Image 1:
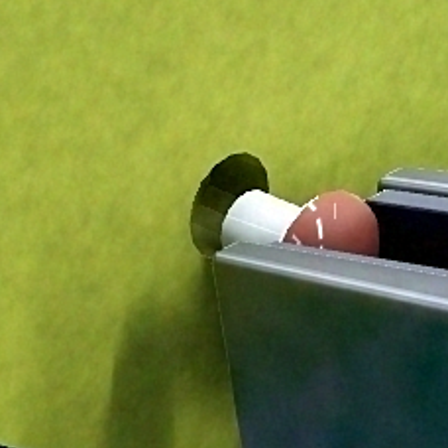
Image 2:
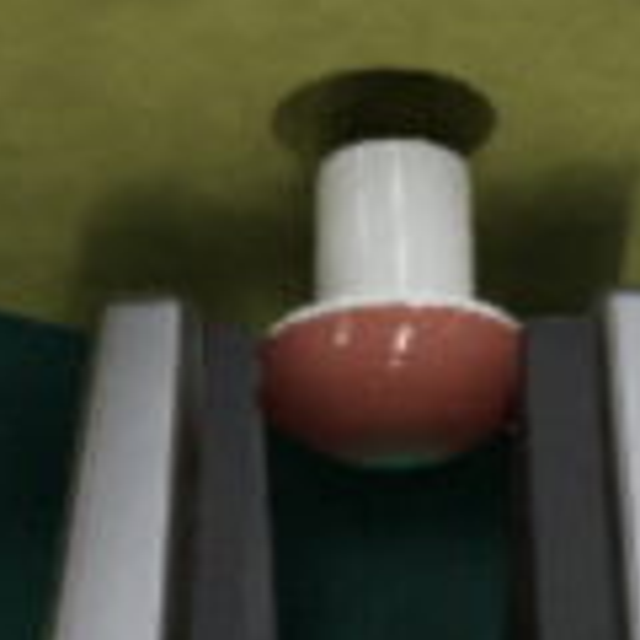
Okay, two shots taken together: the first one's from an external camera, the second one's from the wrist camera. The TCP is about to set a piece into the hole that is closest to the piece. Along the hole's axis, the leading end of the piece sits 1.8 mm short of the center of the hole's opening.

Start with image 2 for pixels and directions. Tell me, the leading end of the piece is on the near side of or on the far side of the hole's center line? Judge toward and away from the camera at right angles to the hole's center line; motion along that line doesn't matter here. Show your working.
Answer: Image 2: leading end at (393, 175), hole at (384, 123)
Image 1: leading end at (247, 226), hole at (229, 206)
Let g be the gap along the axis, d the offset away from image 2's camera, and s the offset to the right in image 2
s ≈ 0.4 mm
In image 2 it looks 2.3 mm out along the axis: 0.88 g + 0.47 d = 2.3
In image 1 it looks 1.0 mm across the axis (down is positive): 0.82 d - 0.57 s = 1.0
Solving: g = 1.8 mm, d = 1.5 mm
Answer: far side
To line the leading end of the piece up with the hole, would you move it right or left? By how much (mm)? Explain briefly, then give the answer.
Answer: Leading end at (393, 175), hole at (384, 123)
Gap along the axis ≈ 1.8 mm
Pushed straight in, it lands at (393, 139)
Its miss has a component of 9.2 px right
Scale that way ≈ 22.35 px/mm
Offset = 9.2 / 22.35 = 0.4 mm
Answer: left, 0.4 mm
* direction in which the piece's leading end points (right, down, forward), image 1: [-0.63, -0.33, 0.70]
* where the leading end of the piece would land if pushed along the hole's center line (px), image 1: (232, 219)
